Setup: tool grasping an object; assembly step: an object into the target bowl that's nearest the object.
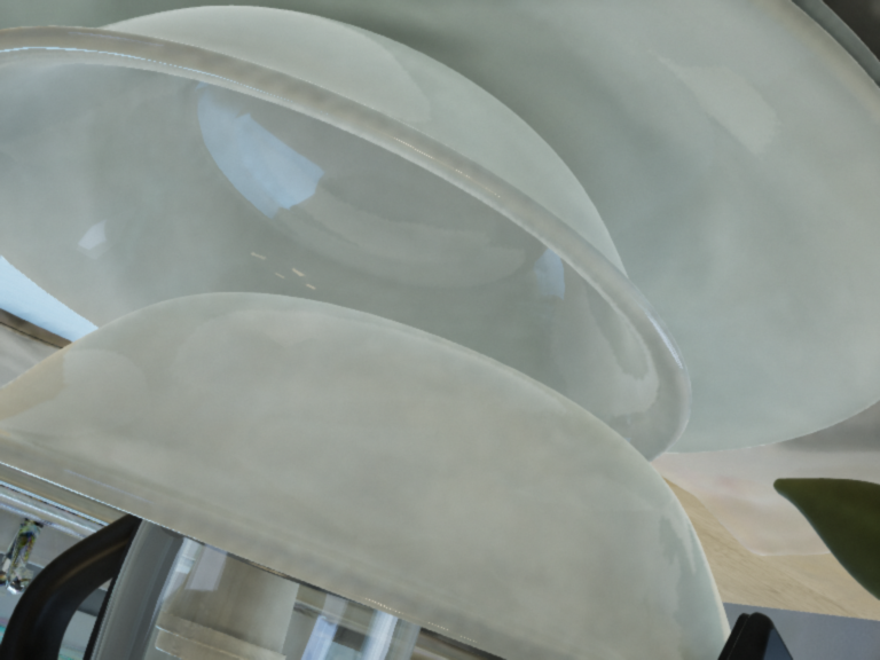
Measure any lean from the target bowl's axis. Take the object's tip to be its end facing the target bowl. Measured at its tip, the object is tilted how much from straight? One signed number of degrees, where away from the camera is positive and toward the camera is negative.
-5°
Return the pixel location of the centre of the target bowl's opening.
[301, 332]
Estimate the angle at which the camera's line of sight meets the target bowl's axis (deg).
70°
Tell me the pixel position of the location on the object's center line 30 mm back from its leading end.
[357, 560]
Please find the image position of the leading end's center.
[420, 395]
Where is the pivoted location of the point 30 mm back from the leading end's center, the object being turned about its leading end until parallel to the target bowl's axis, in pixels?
[360, 560]
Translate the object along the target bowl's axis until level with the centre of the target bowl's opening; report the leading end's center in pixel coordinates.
[427, 376]
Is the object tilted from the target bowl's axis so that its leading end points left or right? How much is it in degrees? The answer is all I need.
right, 1°
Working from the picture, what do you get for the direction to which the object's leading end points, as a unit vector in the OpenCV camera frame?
[0.34, -0.88, 0.32]
